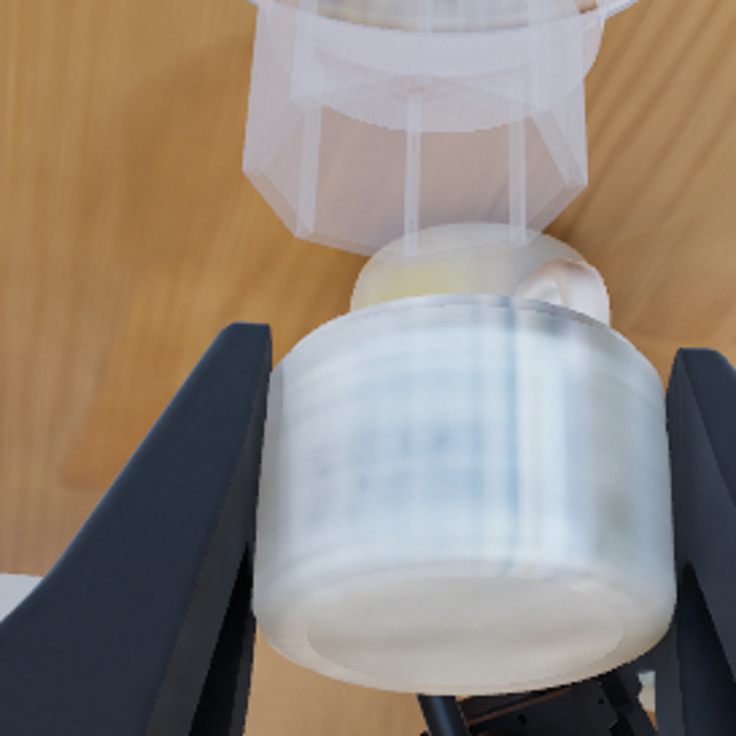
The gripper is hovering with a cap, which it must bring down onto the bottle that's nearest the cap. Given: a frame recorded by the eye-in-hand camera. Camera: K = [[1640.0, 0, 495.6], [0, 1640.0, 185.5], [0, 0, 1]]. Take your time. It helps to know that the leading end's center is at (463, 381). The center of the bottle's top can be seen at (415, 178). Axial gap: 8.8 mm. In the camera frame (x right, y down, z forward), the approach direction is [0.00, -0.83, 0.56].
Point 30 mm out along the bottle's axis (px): (404, 592)
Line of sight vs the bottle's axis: 56 degrees
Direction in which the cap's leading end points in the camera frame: [-0.02, -0.82, 0.57]
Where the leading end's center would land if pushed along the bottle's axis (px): (464, 278)
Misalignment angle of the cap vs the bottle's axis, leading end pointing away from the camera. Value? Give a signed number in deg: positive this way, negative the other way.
1
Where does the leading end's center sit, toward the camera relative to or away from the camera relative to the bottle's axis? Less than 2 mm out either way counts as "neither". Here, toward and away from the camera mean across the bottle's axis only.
Away
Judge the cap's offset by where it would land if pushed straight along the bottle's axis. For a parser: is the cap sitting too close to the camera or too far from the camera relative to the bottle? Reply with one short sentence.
It is too far from the camera.
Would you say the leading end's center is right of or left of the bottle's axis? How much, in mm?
Right, 3.7 mm
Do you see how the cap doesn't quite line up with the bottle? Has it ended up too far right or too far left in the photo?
It's ended up too far right.
